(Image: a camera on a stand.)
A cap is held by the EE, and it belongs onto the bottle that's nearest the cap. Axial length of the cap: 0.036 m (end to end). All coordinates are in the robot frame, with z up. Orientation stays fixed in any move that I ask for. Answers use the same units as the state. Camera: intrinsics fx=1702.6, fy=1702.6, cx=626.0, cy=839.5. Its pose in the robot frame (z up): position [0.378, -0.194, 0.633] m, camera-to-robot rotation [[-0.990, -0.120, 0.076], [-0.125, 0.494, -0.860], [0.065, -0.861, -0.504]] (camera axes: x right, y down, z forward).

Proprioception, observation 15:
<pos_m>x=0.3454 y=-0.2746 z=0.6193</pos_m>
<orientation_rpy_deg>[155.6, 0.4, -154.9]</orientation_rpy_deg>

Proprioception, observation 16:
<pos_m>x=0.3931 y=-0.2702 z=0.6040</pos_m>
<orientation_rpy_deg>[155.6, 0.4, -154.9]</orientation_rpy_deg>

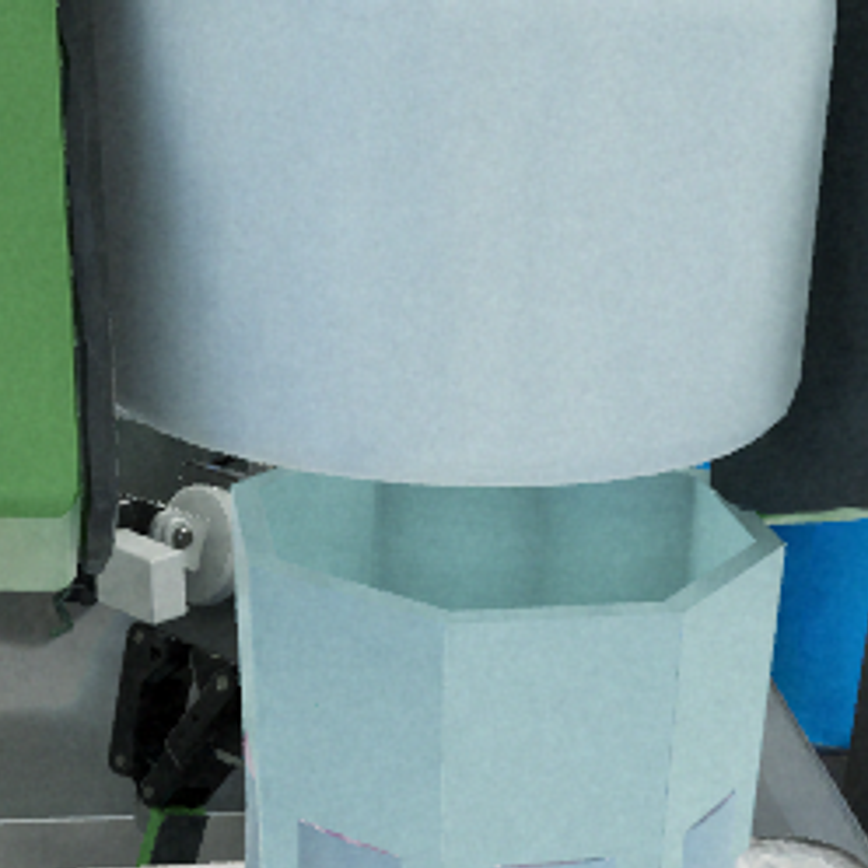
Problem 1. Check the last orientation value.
[155.6, 0.4, -154.9]

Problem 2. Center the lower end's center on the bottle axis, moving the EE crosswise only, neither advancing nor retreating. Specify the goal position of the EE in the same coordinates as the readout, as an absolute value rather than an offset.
x=0.3902 y=-0.2714 z=0.6040

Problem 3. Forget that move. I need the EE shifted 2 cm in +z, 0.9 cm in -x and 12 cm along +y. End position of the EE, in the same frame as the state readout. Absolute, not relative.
x=0.3841 y=-0.1502 z=0.6240
